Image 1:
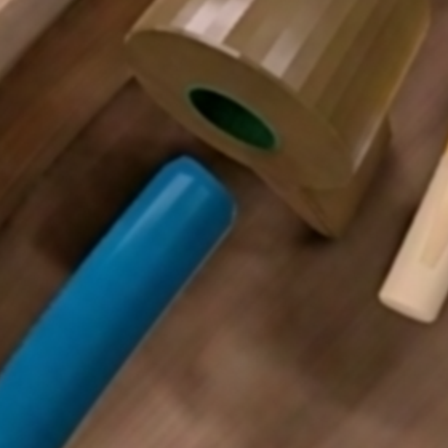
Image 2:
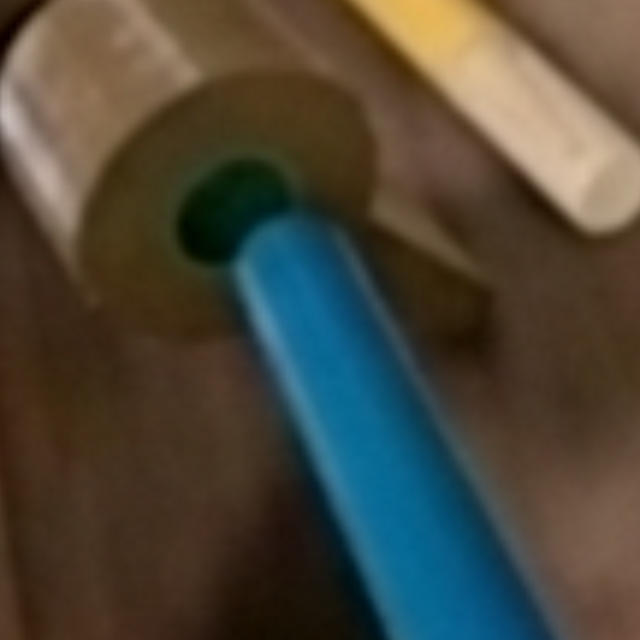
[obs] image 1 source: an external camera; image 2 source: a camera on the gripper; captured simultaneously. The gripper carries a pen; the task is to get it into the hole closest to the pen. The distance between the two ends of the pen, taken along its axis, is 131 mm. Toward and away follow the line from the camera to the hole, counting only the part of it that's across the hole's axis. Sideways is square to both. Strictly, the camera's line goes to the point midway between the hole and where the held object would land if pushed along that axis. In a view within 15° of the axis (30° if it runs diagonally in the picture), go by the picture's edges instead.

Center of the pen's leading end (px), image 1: (209, 181)
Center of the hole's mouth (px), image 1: (231, 119)
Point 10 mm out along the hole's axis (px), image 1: (201, 167)
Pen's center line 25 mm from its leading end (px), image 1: (113, 297)
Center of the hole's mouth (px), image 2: (233, 212)
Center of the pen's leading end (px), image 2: (284, 250)
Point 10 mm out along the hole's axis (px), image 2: (264, 253)
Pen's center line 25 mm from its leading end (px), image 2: (338, 363)
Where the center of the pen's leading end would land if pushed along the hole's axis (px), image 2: (249, 205)
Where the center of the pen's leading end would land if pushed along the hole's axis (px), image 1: (242, 126)
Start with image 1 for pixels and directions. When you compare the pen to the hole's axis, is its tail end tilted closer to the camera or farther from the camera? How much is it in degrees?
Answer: 5 degrees closer
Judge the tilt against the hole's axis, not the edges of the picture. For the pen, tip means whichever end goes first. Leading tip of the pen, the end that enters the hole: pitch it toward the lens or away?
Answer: Toward the lens
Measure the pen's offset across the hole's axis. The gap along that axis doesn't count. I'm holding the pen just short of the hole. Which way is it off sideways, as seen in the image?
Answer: Right.
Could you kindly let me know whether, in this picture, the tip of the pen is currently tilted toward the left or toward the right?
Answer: The tip is tilted toward the right.
